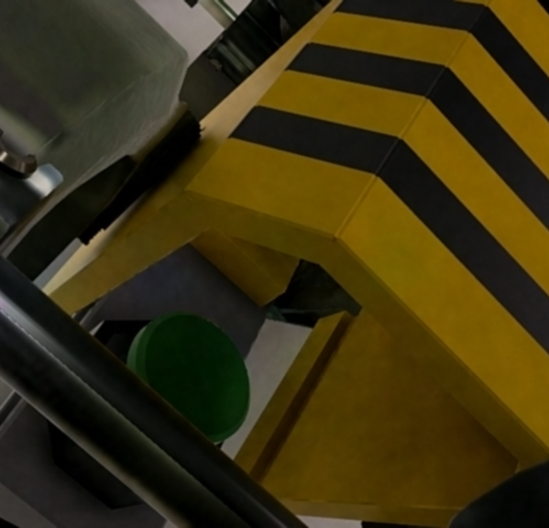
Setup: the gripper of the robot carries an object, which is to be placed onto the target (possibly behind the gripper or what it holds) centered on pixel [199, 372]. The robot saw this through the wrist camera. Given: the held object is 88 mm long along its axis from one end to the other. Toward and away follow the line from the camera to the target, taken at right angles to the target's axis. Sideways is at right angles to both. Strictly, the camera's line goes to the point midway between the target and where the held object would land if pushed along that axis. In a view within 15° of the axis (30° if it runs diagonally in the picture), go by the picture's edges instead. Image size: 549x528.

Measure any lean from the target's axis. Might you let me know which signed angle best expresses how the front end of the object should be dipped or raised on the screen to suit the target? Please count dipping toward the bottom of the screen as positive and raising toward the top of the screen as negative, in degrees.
+7°
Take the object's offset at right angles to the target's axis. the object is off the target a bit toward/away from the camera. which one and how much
toward, 4.0 mm
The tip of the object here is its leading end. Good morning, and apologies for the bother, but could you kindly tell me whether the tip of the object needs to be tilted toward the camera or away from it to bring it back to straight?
Toward
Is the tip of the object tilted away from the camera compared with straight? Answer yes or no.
yes
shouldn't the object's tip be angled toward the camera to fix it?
yes
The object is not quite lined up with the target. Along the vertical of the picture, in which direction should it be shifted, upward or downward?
Downward
